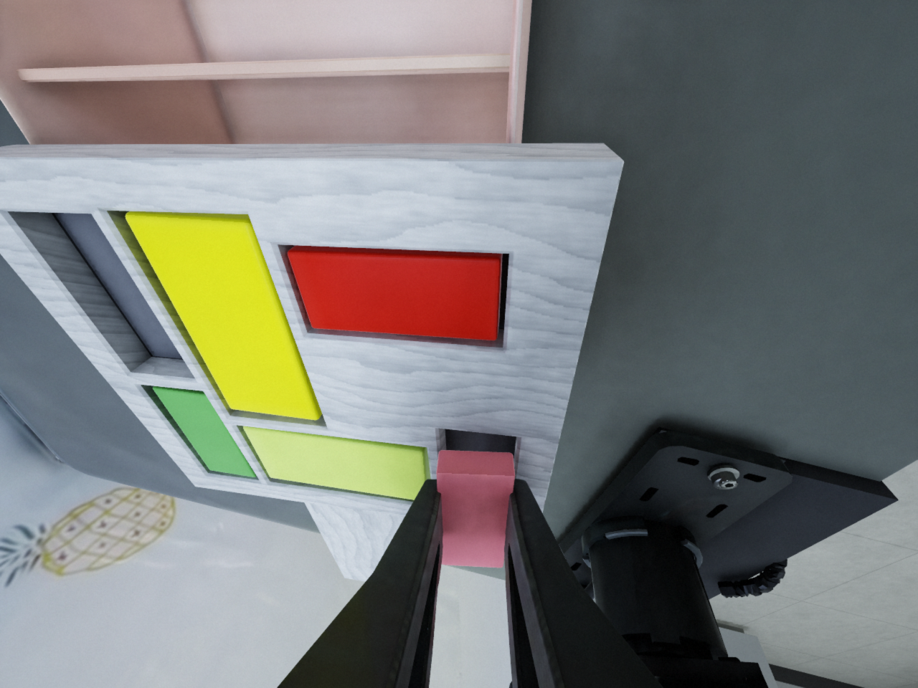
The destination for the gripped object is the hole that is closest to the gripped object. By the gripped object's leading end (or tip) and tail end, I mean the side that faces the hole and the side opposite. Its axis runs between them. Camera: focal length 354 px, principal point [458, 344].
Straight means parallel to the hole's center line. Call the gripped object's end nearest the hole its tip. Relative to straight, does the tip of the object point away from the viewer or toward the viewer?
away

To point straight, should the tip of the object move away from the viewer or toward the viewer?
toward

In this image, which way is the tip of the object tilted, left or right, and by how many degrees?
Left, 6 degrees

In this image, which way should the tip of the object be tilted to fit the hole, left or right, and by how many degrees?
Right, 6 degrees

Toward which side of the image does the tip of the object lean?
Left
